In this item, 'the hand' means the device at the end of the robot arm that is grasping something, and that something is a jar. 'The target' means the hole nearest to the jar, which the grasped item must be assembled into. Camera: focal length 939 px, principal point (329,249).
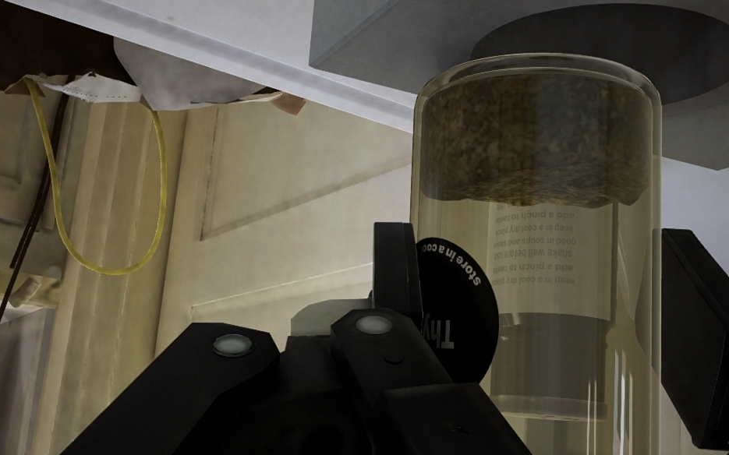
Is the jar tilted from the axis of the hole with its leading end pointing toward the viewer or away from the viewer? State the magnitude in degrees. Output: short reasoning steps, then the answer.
If it were straight, the jar would be seen about 68° from end-on
It's seen about 72° from end-on
Its rear end leans 72 - 68 = 4° away from the viewer, so its leading end points toward the viewer
=> toward, 4 degrees

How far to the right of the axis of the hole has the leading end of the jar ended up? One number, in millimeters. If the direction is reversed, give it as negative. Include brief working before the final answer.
Leading end at (535,85), hole at (603,64)
Gap along the axis ≈ 2.9 mm
Pushed straight in, it lands at (535,70)
Its miss has a component of 67.7 px to the left
Scale that way ≈ 5.79 px/mm
Offset = 67.7 / 5.79 = 11.7 mm
=> -11.7

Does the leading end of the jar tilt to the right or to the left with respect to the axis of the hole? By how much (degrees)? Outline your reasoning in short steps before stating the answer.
Leading end at (535,85)
50 mm back along its center line: (528,364)
If it were straight, that would be at (524,362)
The difference has a component of 4.1 px to the right
At about 5.96 px/mm, that's 4.1 / 5.96 = 0.7 mm
Its rear end leans asin(0.7 / 50) = 1° that way, so its leading end points to the left
=> left, 1 degree

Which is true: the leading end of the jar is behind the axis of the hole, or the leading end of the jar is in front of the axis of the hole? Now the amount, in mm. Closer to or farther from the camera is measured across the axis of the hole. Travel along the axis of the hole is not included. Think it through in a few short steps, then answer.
Leading end at (535,85), hole at (603,64)
Gap along the axis ≈ 2.9 mm
Pushed straight in, it lands at (535,70)
Its miss has a component of 4.9 px away from the viewer
Scale that way ≈ 2.21 px/mm
Offset = 4.9 / 2.21 = 2.2 mm
=> behind, 2.2 mm

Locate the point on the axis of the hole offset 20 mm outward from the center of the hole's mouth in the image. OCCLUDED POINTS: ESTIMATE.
(600,173)

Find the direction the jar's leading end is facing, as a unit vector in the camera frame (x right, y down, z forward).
[0.05, -0.99, 0.13]

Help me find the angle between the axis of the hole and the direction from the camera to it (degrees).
67 degrees
